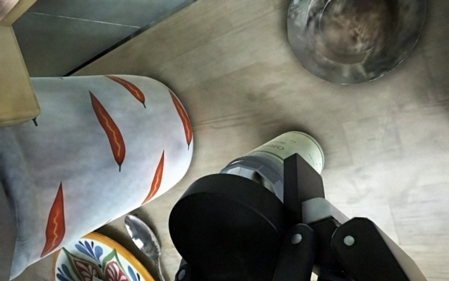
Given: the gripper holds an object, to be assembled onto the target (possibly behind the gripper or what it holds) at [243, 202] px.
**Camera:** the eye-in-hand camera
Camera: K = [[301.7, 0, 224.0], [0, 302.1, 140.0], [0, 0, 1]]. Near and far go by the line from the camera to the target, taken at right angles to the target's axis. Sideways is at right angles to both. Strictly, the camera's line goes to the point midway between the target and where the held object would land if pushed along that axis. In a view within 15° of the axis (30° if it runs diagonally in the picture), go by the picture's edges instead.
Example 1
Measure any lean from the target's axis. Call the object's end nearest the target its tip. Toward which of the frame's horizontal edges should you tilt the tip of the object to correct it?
Toward the bottom edge

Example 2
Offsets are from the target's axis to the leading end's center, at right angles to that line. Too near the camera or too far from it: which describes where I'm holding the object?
Too near the camera.

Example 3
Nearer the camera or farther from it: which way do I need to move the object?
Farther from it.

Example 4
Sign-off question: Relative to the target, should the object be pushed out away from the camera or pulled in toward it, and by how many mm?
Out away from the camera, 15.7 mm
